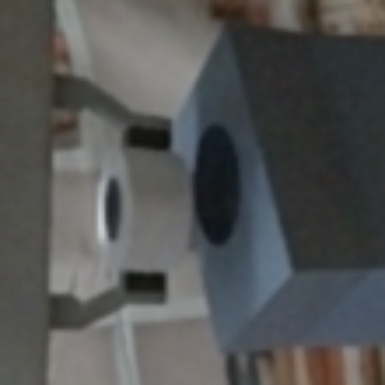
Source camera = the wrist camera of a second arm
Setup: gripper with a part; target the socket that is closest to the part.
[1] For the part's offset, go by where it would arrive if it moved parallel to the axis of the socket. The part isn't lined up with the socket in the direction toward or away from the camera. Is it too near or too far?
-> Too far
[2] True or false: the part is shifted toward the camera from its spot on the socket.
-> False
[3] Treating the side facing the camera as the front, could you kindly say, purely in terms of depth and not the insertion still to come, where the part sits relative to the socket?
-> Behind it
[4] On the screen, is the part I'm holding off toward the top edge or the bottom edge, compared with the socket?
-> bottom
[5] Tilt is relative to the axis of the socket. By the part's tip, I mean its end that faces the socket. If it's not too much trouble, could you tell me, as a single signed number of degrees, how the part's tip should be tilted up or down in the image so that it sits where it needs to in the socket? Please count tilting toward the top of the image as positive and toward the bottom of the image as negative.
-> +3.3°
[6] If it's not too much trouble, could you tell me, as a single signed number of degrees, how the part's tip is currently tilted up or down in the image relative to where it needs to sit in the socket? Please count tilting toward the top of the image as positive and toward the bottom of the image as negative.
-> -3.3°
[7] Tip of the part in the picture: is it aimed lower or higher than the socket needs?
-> lower
